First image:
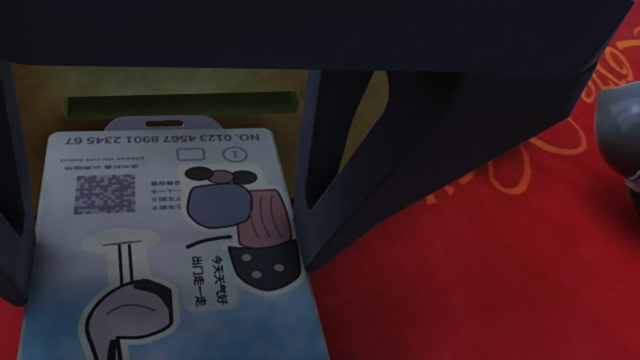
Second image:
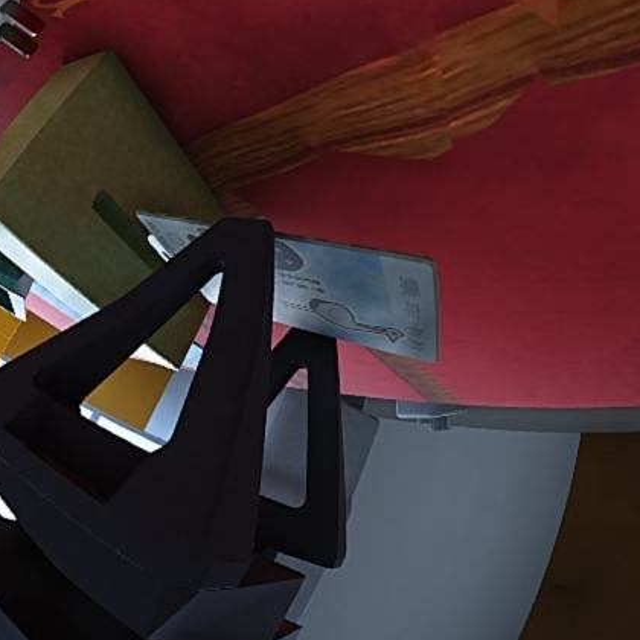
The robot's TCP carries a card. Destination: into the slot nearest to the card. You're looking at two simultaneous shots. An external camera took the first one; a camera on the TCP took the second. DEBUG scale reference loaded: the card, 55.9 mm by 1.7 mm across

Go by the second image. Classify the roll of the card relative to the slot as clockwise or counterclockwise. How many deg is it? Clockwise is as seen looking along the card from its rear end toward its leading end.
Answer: clockwise, 1 degree

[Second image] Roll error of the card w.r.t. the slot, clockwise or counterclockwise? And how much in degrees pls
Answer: clockwise, 1 degree

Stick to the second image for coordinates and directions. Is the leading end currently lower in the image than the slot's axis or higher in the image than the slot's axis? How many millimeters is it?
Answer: lower, 0.6 mm

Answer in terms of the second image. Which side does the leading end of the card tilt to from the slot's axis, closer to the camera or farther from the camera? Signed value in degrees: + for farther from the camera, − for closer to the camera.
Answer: 1

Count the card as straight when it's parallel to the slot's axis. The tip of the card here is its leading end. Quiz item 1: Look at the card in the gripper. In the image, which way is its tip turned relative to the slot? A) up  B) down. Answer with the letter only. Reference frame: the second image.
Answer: A

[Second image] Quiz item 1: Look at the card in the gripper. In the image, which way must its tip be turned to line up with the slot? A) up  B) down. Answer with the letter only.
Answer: B

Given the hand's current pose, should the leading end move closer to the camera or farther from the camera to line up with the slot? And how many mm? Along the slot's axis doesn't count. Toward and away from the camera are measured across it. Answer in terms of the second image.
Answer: closer, 6.5 mm

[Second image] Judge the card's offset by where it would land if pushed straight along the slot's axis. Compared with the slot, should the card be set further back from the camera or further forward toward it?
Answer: Further forward
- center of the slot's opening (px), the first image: (186, 105)
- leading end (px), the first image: (163, 116)
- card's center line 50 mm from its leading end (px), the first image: (172, 256)
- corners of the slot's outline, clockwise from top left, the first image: (60, 97), (301, 91), (298, 112), (64, 120)
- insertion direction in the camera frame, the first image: [-0.21, -0.71, 0.67]
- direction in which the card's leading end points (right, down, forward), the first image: [-0.20, -0.66, 0.72]
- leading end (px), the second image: (163, 256)
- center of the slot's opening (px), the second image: (148, 253)
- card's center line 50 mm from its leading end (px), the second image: (284, 286)
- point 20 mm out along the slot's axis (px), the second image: (192, 259)
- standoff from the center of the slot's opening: 1.1 mm
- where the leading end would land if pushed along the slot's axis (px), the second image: (161, 256)
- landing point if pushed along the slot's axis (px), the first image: (163, 113)
